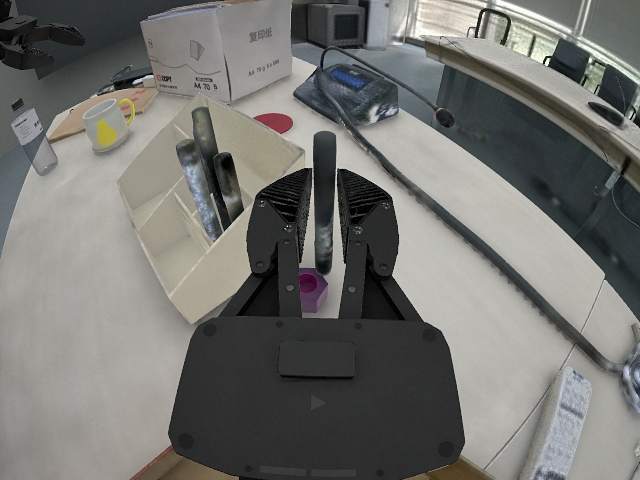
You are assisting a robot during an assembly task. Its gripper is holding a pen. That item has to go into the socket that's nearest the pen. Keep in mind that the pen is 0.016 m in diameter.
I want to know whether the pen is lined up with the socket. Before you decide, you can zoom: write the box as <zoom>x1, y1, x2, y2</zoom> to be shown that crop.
<zoom>260, 220, 360, 320</zoom>
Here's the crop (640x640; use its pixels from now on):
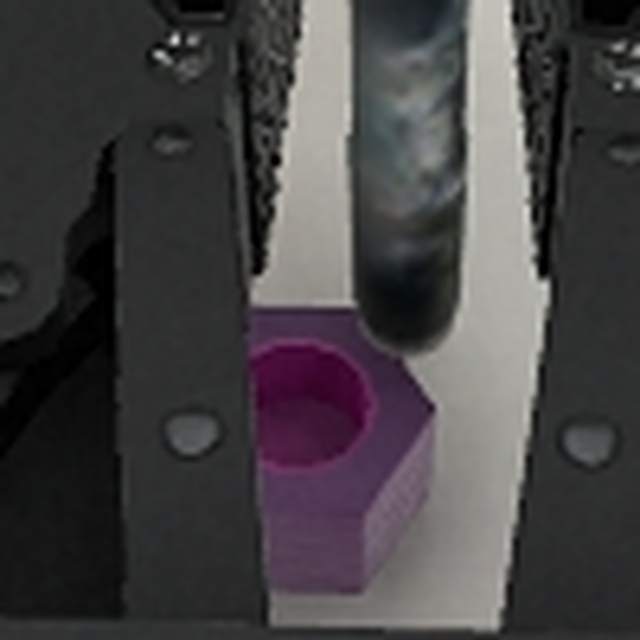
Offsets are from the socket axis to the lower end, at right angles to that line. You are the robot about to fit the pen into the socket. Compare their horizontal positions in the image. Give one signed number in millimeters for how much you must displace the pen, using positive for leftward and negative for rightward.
+16.2 mm
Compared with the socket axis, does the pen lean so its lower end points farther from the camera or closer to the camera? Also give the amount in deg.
0 degrees
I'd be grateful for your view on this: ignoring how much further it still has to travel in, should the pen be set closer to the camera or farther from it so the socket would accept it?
closer
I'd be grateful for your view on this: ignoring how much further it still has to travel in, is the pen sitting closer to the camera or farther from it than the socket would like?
farther
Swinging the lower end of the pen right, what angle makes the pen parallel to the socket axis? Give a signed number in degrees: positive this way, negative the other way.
-1
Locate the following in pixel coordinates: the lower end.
[406, 320]
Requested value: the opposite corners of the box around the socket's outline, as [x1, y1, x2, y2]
[224, 344, 368, 467]
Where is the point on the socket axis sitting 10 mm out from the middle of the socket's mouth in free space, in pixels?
[294, 368]
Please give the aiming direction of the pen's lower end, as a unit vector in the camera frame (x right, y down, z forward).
[0.00, 0.64, 0.77]
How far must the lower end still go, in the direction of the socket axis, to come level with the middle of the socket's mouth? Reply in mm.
5.0 mm
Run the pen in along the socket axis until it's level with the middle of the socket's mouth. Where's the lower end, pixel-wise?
[405, 339]
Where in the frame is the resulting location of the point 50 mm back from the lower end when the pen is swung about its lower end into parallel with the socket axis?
[417, 101]
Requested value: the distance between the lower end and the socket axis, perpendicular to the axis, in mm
19.9 mm
